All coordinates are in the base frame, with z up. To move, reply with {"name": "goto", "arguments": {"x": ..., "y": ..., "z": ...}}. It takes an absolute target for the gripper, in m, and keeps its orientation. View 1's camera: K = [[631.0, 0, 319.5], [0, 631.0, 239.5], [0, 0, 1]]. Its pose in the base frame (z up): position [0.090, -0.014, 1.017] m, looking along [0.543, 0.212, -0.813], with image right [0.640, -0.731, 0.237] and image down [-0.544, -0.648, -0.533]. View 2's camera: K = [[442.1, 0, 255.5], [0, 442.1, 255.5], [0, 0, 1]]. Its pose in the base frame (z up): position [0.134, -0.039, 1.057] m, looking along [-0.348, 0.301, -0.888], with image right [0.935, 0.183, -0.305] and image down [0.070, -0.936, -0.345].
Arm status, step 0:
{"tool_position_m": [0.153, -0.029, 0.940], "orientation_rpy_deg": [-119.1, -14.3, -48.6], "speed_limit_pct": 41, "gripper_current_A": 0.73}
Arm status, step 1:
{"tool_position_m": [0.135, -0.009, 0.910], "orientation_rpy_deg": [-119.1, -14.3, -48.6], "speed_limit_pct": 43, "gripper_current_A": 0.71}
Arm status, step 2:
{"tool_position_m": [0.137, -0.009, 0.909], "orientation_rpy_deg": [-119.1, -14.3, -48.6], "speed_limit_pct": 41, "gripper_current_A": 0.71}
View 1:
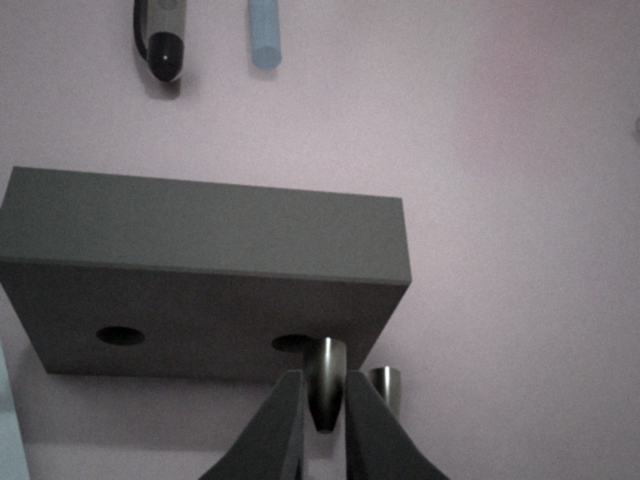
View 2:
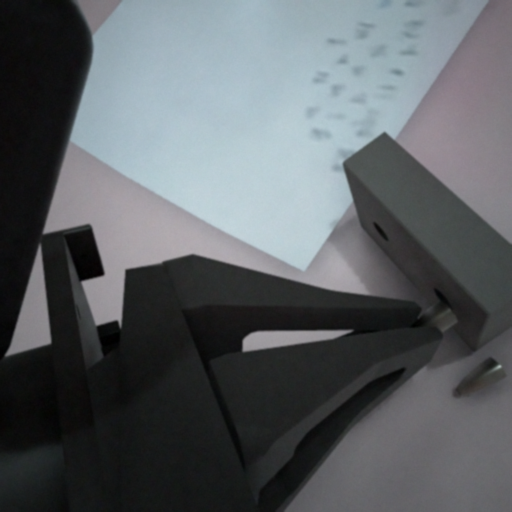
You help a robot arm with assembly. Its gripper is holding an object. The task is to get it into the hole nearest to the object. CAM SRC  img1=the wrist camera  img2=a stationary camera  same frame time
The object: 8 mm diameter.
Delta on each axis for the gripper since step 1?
[0.002, 0.000, -0.001]
